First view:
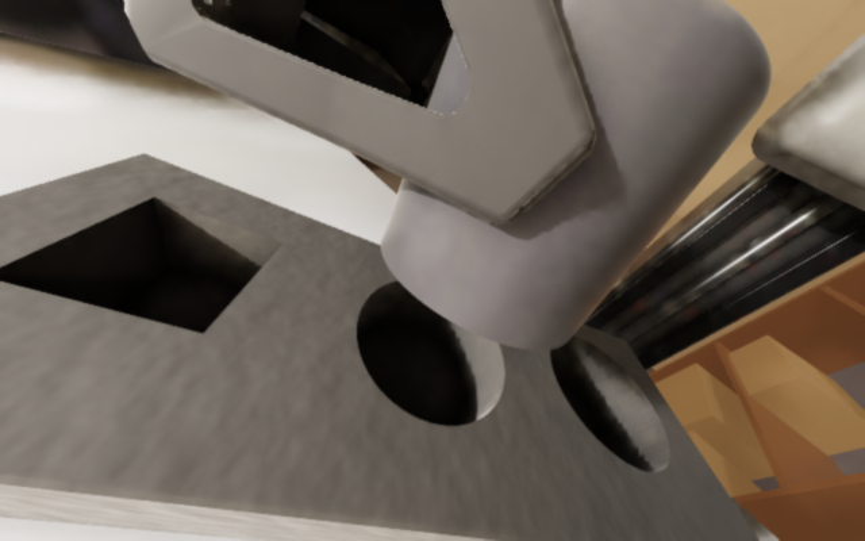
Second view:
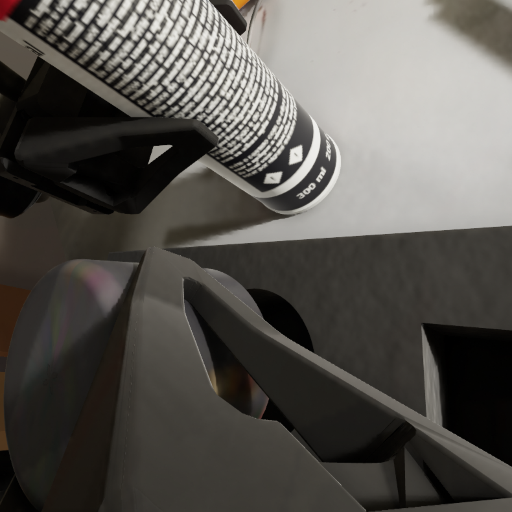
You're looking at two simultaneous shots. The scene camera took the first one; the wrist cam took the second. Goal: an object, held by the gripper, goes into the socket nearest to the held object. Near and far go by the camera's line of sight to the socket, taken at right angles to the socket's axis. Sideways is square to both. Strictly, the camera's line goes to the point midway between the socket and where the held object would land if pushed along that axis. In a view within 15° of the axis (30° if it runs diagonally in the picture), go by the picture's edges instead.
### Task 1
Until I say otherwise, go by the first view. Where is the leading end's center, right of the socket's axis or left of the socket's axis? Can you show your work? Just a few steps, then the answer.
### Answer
Leading end at (477, 272), socket at (436, 337)
Gap along the axis ≈ 31.5 mm
Pushed straight in, it lands at (429, 337)
Its miss has a component of 6.4 px left
Scale that way ≈ 2.94 px/mm
Offset = 6.4 / 2.94 = 2.2 mm
Final answer: Left
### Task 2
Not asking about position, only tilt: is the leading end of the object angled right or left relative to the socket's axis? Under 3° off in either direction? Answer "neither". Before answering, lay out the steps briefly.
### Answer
Leading end at (477, 272)
50 mm back along its center line: (594, 57)
If it were straight, that would be at (636, 58)
The difference has a component of 37.5 px left
At about 5.74 px/mm, that's 37.5 / 5.74 = 6.5 mm
Its back end leans asin(6.5 / 50) = 7° that way, so its leading end points right
Final answer: Right
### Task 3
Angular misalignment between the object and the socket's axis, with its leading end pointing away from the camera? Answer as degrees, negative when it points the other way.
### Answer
-8
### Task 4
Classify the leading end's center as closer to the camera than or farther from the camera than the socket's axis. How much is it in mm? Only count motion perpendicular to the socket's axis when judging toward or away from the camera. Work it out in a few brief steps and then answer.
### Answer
The first view: leading end at (477, 272), socket at (436, 337)
The second view: leading end at (200, 352), socket at (248, 360)
Let g be the gap along the axis, d the offset away from the first view's camera, and s the offset to the right in the first view
s ≈ -2.2 mm
In the first view it looks 20.3 mm out along the axis: 0.69 g + 0.72 d + 0.01 s = 20.3
In the second view it looks -0.6 mm across the axis (down is positive): 0.85 d - 0.52 s = -0.6
Solving: g = 31.6 mm, d = -2.1 mm
Final answer: Closer, 2.1 mm
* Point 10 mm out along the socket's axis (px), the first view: (450, 320)
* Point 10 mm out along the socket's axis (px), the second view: (233, 358)
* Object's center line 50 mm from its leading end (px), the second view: (52, 378)
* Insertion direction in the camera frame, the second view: [0.66, 0.37, 0.66]
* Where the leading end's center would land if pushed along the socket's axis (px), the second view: (255, 359)
